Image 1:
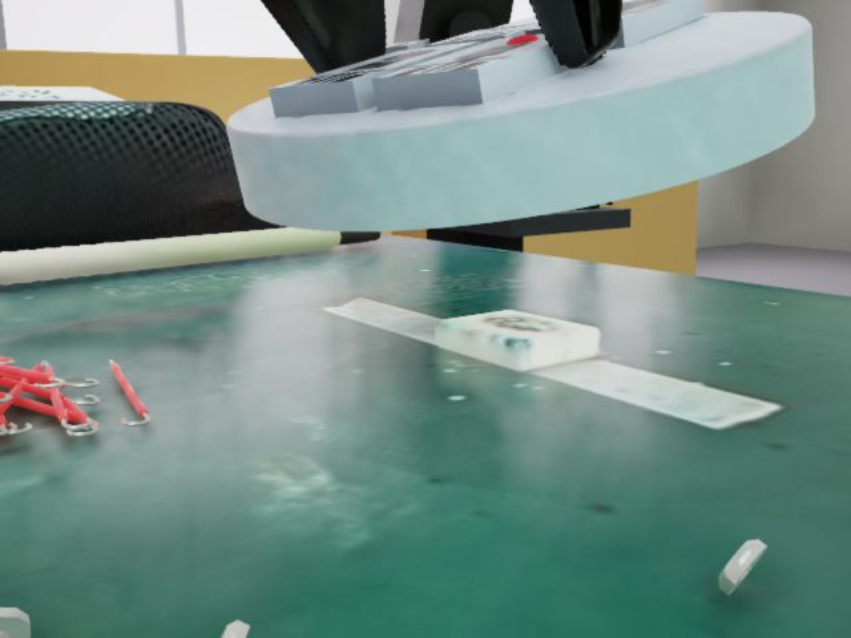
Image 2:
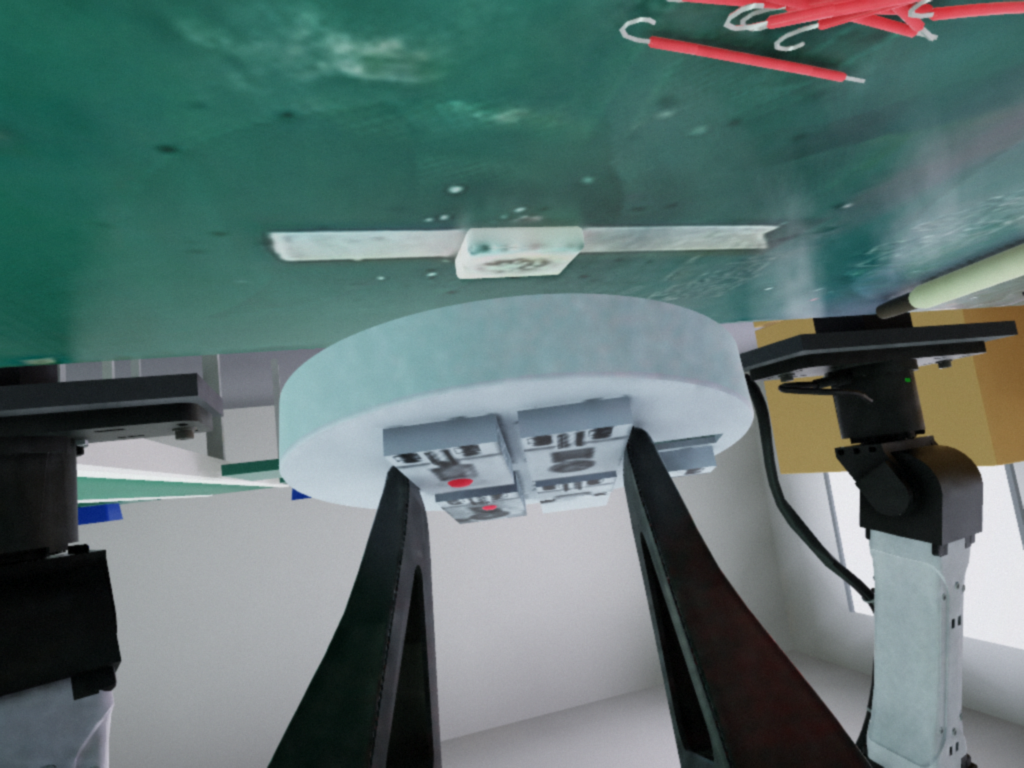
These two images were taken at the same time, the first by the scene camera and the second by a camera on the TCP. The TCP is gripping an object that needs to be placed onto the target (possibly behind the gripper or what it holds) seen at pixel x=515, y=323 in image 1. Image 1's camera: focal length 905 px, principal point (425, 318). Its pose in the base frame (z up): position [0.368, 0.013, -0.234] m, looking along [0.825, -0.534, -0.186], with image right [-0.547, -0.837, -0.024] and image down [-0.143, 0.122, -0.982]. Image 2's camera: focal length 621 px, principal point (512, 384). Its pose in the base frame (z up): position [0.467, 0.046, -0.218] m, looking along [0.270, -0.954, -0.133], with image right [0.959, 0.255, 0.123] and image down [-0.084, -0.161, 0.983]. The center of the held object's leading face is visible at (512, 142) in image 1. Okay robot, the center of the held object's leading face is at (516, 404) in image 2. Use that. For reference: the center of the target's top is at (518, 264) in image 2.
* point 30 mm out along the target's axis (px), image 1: (514, 179)
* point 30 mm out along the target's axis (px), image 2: (533, 376)
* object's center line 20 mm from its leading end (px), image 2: (526, 485)
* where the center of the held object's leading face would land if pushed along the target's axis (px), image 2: (498, 257)
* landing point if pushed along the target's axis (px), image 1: (514, 332)
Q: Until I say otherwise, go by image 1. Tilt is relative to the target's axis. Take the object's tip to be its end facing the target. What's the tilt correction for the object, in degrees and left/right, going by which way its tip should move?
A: 8° left
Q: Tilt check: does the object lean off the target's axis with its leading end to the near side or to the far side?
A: far side
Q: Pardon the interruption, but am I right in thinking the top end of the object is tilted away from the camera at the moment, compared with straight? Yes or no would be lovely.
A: No
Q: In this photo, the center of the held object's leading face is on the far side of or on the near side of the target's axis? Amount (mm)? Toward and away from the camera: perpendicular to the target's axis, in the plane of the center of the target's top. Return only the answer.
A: near side, 9.3 mm
